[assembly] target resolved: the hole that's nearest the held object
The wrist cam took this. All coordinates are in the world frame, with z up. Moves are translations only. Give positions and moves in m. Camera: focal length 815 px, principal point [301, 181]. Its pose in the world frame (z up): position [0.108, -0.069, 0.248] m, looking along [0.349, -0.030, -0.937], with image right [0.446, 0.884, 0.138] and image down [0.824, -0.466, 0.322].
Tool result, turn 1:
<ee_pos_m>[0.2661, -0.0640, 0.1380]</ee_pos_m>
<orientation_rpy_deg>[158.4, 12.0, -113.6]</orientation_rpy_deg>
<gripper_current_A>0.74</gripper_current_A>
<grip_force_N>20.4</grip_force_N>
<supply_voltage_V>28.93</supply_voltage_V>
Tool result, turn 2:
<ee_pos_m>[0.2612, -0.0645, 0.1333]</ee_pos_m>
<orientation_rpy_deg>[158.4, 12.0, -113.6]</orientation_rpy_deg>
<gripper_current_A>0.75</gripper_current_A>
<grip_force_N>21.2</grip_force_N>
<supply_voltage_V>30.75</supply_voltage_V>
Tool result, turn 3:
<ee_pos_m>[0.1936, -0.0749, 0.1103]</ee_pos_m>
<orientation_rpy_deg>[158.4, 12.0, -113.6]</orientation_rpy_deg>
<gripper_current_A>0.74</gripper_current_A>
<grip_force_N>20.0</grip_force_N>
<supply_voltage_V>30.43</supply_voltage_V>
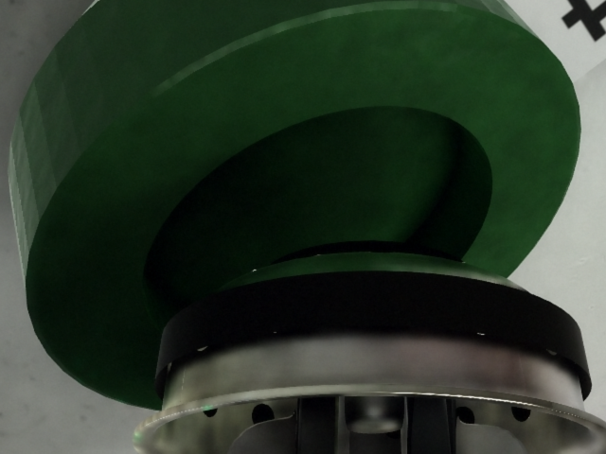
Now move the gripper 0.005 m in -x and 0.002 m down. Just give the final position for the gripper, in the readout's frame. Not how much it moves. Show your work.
Now at [0.1936, -0.0749, 0.1103]
Move by [-0.0050, 0.0000, -0.0020]
x: 0.1936 - 0.0050 = 0.1886
y: -0.0749 + 0.0000 = -0.0749
z: 0.1103 - 0.0020 = 0.1083
Answer: [0.1886, -0.0749, 0.1083]
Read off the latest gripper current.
0.74 A
